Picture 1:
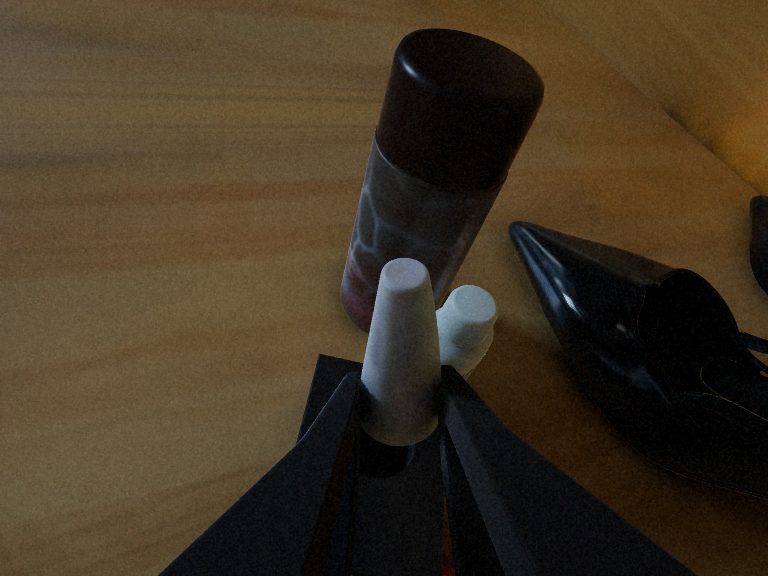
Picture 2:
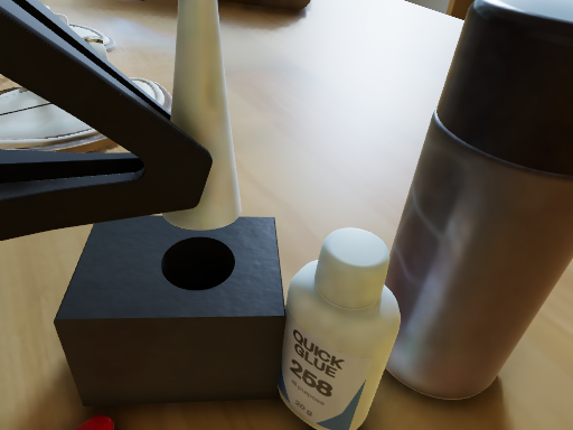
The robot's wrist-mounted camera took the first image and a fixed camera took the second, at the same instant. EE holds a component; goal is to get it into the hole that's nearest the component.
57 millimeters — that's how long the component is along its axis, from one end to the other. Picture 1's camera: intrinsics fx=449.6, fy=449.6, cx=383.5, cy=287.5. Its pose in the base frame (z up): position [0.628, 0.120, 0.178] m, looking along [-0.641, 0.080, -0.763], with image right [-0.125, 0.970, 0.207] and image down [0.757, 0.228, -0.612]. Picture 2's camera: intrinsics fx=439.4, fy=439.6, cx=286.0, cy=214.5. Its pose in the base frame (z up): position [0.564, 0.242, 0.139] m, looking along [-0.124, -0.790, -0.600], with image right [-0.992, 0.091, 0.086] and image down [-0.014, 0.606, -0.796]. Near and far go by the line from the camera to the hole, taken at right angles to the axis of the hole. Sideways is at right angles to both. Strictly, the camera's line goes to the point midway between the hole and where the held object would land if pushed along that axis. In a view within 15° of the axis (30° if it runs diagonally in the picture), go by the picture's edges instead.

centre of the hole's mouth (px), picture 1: [377, 439]
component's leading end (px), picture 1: [398, 408]
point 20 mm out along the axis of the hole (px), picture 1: [391, 414]
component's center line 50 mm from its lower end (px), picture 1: [404, 295]
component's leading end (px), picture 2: [202, 212]
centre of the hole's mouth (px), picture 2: [198, 261]
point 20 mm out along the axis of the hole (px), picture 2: [196, 210]
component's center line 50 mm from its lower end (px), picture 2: [198, 19]
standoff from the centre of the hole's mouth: 20.6 mm
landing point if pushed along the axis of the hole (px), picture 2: [204, 265]
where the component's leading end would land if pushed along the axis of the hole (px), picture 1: [383, 435]
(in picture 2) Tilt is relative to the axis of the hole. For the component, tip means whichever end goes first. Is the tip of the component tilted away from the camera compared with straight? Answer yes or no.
no
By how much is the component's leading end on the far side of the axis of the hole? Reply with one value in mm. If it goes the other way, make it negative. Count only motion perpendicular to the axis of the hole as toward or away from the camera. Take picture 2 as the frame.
-1.8
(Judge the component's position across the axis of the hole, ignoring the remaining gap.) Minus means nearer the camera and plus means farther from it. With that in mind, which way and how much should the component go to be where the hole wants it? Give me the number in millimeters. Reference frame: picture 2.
+1.8 mm
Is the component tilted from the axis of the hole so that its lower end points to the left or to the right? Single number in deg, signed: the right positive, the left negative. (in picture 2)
-1
